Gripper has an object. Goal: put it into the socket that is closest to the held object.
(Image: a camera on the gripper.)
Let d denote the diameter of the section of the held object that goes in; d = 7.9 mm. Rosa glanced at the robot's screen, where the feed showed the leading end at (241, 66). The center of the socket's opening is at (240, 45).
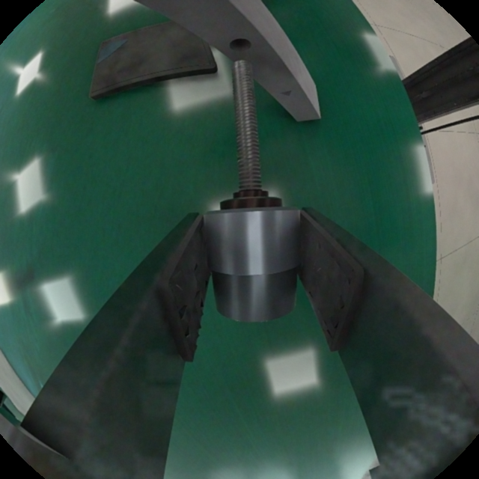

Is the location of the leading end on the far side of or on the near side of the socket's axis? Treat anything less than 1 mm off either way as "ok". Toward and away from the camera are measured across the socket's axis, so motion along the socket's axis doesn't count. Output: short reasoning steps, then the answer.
Leading end at (241, 66), socket at (240, 45)
Gap along the axis ≈ 9.6 mm
Pushed straight in, it lands at (240, 49)
Its miss has a component of 4.7 px to the far side
Scale that way ≈ 1.44 px/mm
Offset = 4.7 / 1.44 = 3.3 mm
Answer: far side

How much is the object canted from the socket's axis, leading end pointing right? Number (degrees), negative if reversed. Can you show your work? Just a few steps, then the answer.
Leading end at (241, 66)
50 mm back along its center line: (250, 185)
If it were straight, that would be at (248, 186)
The difference has a component of 1.4 px right
At about 2.91 px/mm, that's 1.4 / 2.91 = 0.5 mm
Its back end leans asin(0.5 / 50) = 1° that way, so its leading end points left
Answer: -1

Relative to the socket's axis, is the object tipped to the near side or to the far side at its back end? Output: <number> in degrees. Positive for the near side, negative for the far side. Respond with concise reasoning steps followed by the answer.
If it were straight, the object would be seen about 54° from end-on
It's seen about 50° from end-on
Its back end leans 54 - 50 = 4° to the near side, so its leading end points to the far side
Answer: +4

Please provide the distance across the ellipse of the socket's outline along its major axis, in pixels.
22

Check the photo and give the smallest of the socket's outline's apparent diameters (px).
13

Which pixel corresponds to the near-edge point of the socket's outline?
(239, 38)

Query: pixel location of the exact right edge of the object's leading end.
(251, 65)

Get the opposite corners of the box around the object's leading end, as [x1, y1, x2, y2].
[231, 60, 251, 72]

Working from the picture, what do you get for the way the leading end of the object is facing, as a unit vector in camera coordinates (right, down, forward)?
[-0.06, -0.99, -0.12]

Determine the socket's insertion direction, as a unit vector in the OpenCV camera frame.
[-0.05, -0.98, -0.18]

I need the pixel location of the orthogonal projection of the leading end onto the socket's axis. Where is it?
(241, 61)

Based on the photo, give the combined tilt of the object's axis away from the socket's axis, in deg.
4
